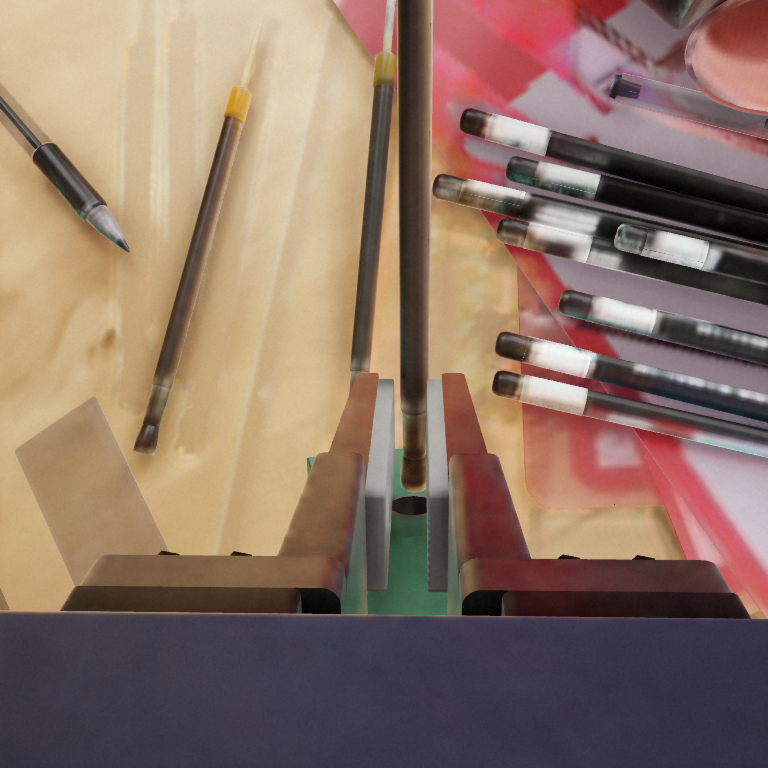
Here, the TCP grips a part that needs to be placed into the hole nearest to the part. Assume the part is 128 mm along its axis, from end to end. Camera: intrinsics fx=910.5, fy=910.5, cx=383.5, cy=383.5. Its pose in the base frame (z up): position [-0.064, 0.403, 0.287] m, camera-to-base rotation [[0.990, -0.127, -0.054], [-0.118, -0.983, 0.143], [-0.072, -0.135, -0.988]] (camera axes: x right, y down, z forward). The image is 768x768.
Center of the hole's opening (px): (412, 505)
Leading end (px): (414, 483)
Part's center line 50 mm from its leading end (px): (415, 262)
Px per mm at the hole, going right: 4.8
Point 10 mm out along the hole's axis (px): (411, 460)
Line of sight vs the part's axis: 52°
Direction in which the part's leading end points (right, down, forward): [0.02, 0.85, 0.52]
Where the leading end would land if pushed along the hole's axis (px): (414, 501)

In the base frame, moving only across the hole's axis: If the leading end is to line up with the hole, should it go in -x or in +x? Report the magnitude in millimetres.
-x, 0.5 mm

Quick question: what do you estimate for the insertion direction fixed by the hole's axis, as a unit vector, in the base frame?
[-0.11, -0.90, -0.42]

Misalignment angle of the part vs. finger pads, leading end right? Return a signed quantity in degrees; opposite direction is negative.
0

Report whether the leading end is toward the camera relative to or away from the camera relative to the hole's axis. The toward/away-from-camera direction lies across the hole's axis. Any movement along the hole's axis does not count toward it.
Away

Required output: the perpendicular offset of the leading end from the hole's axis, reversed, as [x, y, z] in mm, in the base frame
[-0.5, -0.8, 1.8]

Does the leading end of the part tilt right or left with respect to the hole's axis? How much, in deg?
Left, 1°

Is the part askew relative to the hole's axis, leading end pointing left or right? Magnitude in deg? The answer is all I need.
Left, 1°

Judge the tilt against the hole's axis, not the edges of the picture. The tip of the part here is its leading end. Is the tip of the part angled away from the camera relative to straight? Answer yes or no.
yes

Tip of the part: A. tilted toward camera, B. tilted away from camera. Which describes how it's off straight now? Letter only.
B
